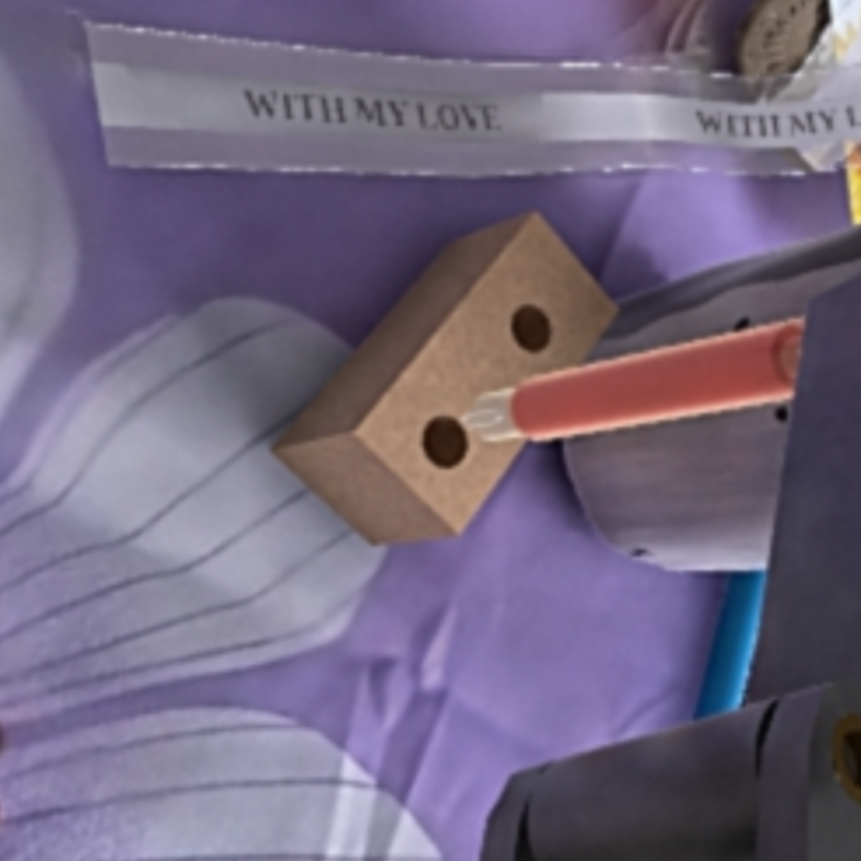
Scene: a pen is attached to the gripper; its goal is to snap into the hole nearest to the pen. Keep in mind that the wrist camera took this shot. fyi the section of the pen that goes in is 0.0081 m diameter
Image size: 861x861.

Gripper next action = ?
Shift the pen 2.8 mm toward the bottom of the picture and 1.7 mm to the near side. Then guide it straight in.

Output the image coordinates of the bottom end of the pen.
(464, 421)

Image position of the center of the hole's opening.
(445, 441)

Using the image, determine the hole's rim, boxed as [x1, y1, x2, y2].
[421, 415, 468, 468]

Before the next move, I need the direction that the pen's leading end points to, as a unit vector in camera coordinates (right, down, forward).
[-0.73, 0.13, 0.67]

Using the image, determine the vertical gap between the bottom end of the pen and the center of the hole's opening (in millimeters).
4.5 mm

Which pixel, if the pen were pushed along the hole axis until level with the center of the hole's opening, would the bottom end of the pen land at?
(450, 425)
